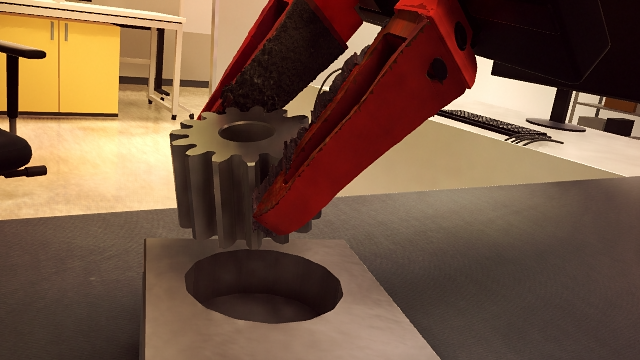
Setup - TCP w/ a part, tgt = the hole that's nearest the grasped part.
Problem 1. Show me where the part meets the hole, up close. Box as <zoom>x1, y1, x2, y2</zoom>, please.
<zoom>90, 10, 440, 360</zoom>
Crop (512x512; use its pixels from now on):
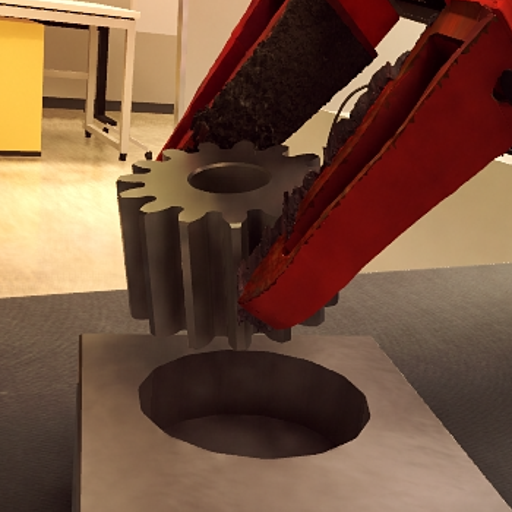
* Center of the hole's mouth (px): (256, 397)
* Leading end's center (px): (235, 293)
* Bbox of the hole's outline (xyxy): [138, 350, 369, 459]
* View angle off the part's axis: 60 degrees
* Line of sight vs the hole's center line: 63 degrees
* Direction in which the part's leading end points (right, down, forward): [-0.02, 0.89, 0.45]
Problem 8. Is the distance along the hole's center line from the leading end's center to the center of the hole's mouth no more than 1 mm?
No
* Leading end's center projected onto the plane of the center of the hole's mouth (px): (228, 356)
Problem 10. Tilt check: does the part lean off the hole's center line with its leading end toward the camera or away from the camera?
Away
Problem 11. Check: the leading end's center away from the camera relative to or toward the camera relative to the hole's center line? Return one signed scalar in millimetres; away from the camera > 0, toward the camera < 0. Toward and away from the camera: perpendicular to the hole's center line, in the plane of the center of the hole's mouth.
17.5
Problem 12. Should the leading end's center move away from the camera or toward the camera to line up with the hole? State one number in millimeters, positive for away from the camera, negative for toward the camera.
-17.5
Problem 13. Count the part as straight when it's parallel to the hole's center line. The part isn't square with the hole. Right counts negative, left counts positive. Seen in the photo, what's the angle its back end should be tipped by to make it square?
-7°
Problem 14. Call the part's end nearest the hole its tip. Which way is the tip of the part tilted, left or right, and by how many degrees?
Right, 7 degrees
